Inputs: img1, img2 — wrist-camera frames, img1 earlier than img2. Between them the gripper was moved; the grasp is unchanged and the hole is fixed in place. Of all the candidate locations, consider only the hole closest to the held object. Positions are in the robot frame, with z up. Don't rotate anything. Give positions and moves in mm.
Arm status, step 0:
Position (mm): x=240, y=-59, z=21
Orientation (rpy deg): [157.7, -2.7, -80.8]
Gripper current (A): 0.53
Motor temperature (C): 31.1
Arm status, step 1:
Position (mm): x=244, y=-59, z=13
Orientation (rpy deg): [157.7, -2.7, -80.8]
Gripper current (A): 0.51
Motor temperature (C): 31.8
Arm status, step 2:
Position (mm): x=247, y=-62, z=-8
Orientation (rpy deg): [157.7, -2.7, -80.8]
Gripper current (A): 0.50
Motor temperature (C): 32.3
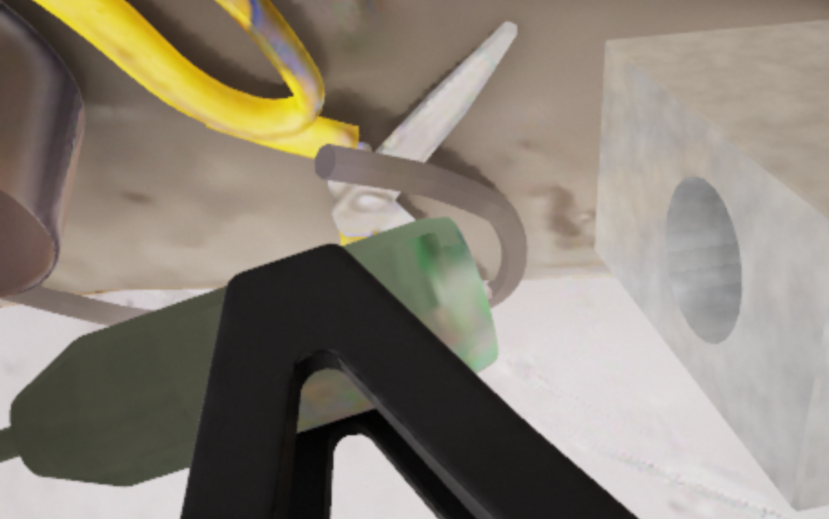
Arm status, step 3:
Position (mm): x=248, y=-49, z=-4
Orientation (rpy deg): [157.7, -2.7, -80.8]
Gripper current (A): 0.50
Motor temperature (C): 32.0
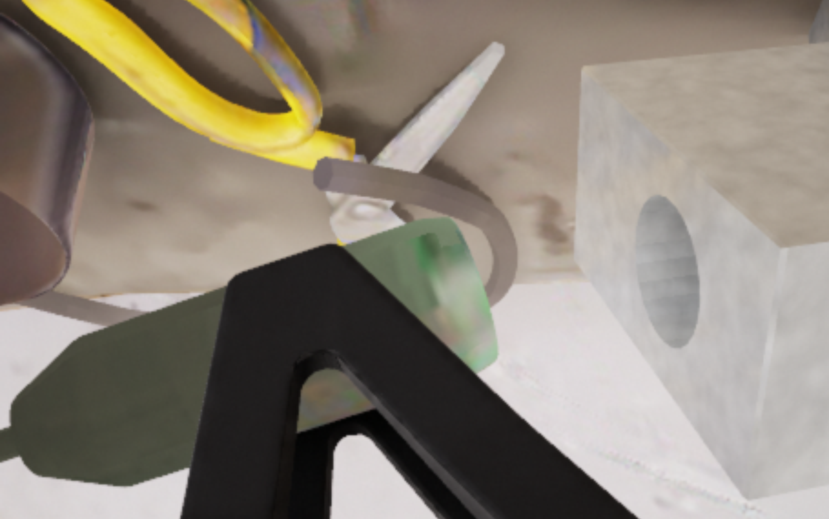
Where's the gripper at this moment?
x=248, y=-49, z=-4

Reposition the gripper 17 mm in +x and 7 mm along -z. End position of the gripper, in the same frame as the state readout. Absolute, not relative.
x=265, y=-49, z=-11
